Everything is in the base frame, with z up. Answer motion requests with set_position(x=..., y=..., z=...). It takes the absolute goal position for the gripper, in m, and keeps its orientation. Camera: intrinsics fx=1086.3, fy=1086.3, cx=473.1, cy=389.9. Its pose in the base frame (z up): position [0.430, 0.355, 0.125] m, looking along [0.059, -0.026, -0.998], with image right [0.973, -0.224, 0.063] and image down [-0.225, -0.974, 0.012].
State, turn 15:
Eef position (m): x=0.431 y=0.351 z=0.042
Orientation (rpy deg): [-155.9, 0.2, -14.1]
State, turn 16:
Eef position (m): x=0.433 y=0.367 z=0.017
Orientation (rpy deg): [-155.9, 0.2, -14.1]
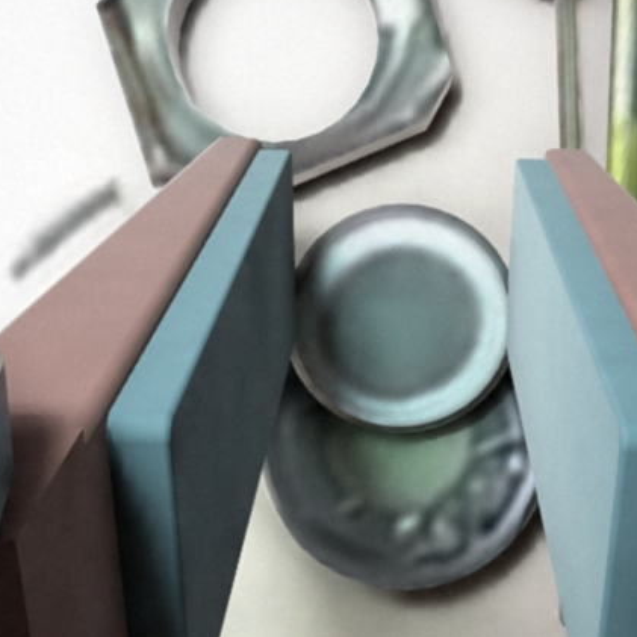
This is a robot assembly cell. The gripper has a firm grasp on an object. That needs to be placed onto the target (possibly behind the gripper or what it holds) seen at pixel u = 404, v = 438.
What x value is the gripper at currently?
0.433 m
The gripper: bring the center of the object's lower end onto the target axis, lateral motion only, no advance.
set_position(x=0.430, y=0.354, z=0.017)
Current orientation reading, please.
[-155.9, 0.2, -14.1]
